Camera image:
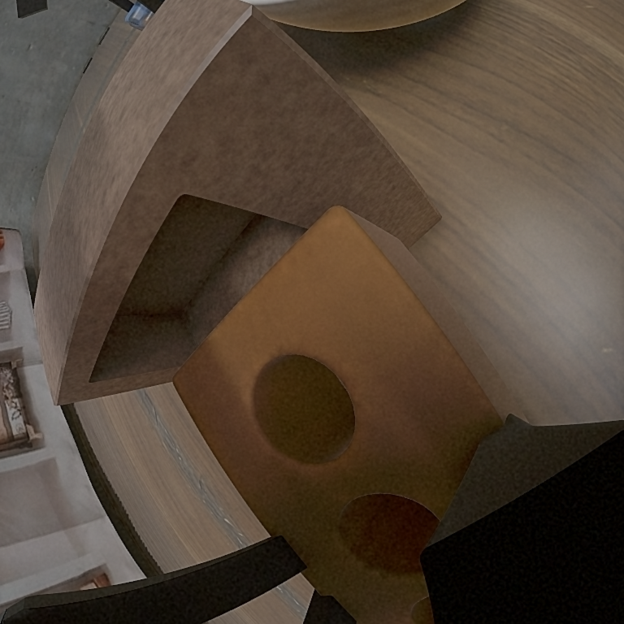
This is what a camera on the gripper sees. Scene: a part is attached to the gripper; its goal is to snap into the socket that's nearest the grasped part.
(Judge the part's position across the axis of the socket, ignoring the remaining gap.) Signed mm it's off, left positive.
-18.9 mm

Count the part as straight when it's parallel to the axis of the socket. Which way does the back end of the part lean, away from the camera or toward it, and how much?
Away from the camera, 3 degrees.

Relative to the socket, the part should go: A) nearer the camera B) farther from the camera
A
